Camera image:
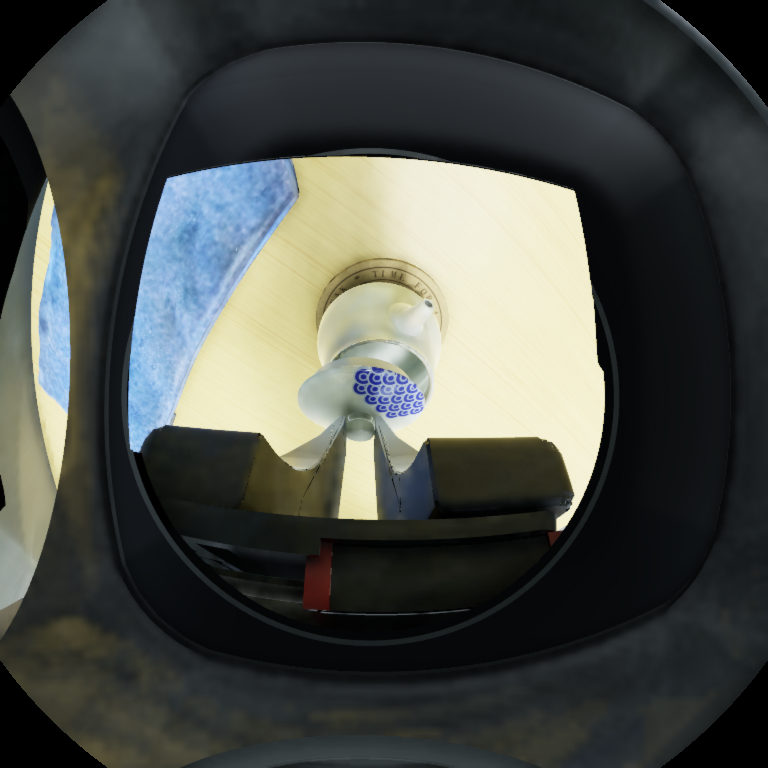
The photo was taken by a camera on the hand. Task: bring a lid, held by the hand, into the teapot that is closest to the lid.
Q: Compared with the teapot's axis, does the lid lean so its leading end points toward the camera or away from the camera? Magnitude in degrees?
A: toward, 18°
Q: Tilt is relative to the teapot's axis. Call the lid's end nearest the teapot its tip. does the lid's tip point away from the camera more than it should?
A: no
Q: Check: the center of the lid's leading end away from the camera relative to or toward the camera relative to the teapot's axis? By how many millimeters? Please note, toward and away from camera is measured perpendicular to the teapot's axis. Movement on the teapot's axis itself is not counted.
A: toward, 9.3 mm
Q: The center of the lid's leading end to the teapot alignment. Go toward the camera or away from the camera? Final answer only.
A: away
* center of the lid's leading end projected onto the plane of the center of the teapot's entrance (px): (362, 374)
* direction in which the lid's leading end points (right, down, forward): [0.00, -0.82, 0.58]
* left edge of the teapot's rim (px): (327, 386)
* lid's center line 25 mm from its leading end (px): (359, 430)
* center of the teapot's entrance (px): (379, 388)
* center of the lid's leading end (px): (361, 387)
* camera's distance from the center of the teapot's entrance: 18.3 cm
